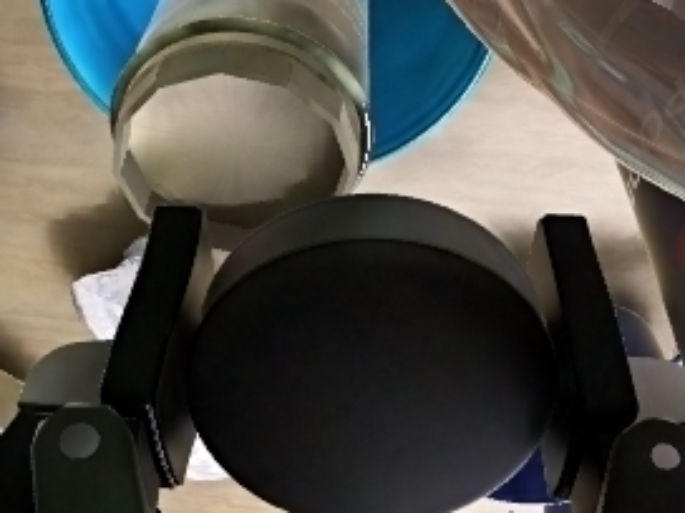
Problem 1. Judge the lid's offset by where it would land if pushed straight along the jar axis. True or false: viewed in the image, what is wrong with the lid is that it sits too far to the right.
True
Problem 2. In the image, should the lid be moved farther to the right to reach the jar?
No
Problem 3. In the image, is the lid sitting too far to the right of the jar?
Yes
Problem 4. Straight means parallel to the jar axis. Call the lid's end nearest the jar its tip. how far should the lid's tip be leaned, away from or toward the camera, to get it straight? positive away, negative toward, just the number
-18°
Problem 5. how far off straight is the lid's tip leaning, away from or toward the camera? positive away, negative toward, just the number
+18°
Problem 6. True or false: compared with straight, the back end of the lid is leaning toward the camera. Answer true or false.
true
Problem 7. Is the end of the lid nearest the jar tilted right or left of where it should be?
right
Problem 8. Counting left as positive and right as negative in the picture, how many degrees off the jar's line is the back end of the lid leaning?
2°
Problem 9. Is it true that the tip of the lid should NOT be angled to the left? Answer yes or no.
no
